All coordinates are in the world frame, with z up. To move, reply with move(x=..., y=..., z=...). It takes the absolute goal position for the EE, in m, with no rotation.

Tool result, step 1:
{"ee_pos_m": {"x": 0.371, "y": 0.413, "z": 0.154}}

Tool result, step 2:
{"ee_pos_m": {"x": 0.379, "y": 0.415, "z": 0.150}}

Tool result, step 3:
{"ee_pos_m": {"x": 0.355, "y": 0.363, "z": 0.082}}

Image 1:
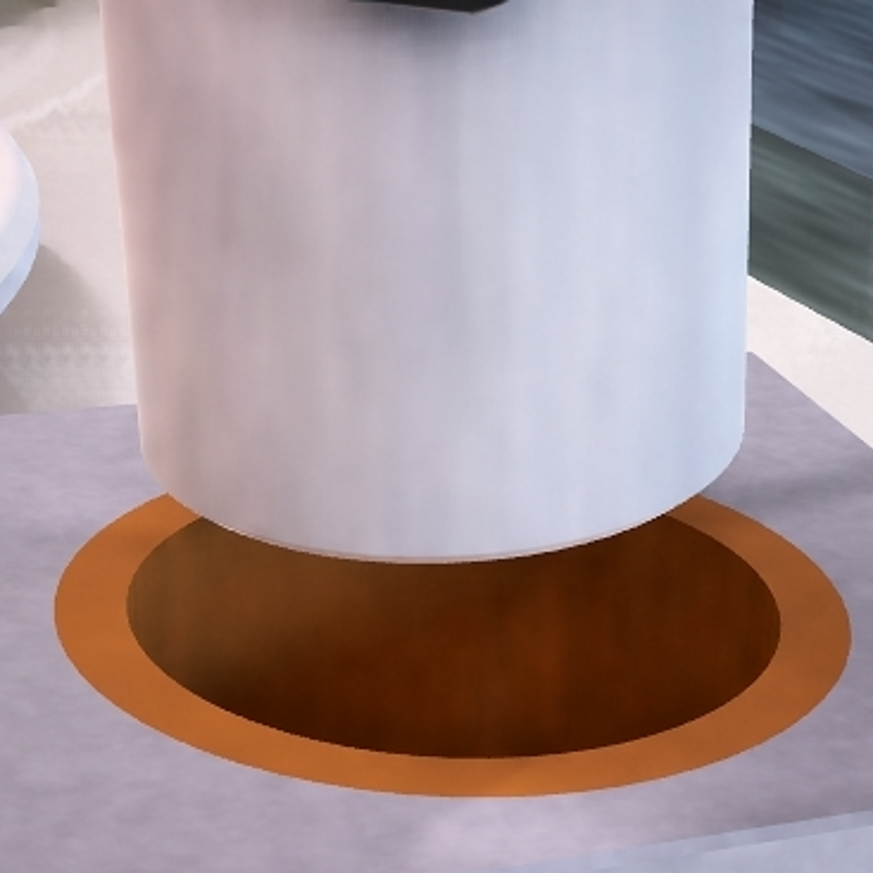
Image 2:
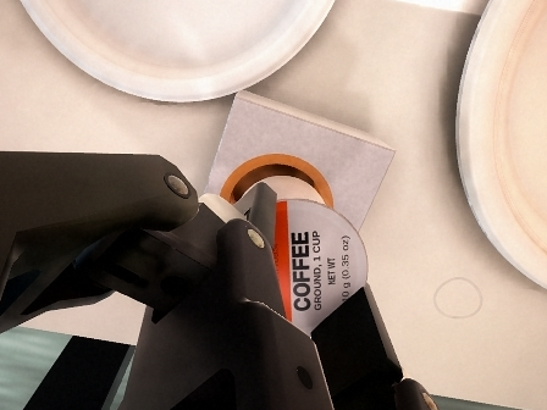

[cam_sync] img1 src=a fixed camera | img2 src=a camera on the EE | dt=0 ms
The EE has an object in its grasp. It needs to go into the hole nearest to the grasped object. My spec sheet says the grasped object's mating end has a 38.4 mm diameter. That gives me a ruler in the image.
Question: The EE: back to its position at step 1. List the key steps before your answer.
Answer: Now at {"x": 0.355, "y": 0.363, "z": 0.082}
Move by {"x": 0.016, "y": 0.050, "z": 0.072}
x: 0.355 + 0.016 = 0.371
y: 0.363 + 0.050 = 0.413
z: 0.082 + 0.072 = 0.154
=> move(x=0.371, y=0.413, z=0.154)
